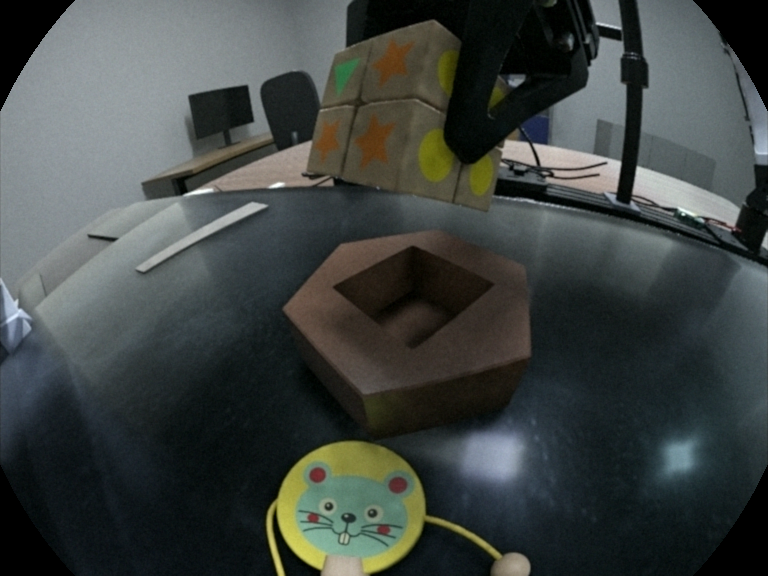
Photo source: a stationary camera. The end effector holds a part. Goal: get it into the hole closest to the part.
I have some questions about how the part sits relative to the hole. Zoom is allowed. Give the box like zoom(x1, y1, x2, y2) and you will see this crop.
zoom(110, 0, 540, 430)
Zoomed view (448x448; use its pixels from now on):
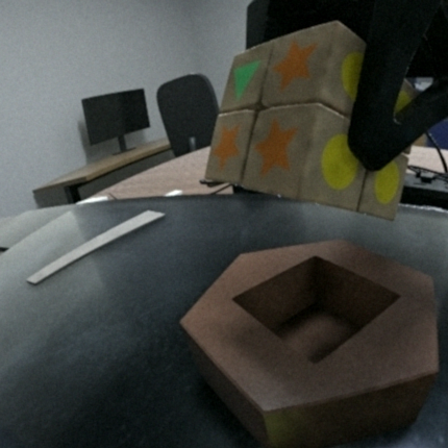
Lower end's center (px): [298, 199]
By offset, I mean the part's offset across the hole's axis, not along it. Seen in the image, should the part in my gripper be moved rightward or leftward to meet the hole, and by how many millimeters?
Rightward, 5 mm
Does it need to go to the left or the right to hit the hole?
right
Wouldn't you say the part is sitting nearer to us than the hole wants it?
Yes
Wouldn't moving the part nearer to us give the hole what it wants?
No
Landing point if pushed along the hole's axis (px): [304, 300]
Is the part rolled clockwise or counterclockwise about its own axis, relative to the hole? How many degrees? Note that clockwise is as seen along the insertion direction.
0°
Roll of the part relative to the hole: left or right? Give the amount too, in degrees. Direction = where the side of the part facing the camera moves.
0°
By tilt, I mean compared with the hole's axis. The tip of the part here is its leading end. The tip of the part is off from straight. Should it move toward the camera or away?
away
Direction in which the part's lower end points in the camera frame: [-0.22, 0.92, 0.33]
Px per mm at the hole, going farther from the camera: 1.4
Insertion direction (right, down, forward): [0.08, 0.80, 0.60]
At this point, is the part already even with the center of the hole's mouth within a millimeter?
No
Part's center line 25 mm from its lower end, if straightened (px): [293, 127]
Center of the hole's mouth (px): [316, 297]
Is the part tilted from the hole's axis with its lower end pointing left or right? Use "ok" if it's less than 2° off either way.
Left
